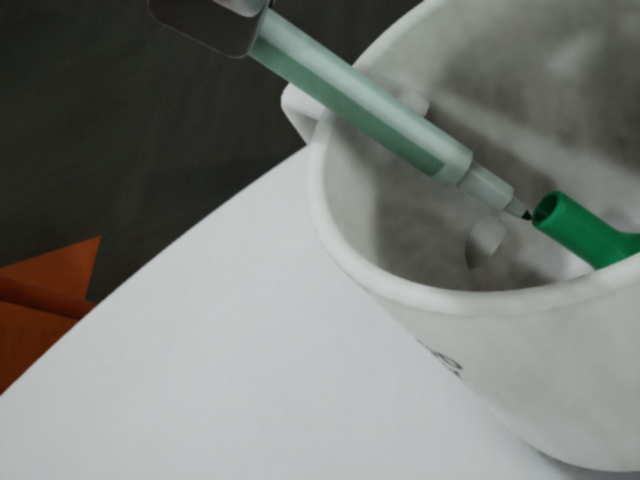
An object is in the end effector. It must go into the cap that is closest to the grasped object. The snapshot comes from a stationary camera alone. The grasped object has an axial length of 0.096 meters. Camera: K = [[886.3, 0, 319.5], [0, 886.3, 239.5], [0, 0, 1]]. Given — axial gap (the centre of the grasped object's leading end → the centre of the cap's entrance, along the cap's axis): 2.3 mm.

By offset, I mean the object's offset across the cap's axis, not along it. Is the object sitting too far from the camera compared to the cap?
No
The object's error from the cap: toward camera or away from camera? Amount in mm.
Toward camera, 1.9 mm.
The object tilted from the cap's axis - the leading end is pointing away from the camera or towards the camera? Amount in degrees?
0°
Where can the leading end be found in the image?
(531, 219)
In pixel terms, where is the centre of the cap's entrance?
(546, 208)
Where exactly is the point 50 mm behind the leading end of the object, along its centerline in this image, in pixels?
(354, 97)
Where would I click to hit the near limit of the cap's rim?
(552, 212)
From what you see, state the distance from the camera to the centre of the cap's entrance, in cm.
21.0 cm
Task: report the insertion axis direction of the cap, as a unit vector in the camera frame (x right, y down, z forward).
[0.82, 0.51, 0.27]
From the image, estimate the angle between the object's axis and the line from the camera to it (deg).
64°
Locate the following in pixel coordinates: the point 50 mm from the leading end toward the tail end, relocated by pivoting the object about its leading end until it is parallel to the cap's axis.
(353, 98)
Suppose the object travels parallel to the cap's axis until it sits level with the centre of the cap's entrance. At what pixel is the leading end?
(539, 224)
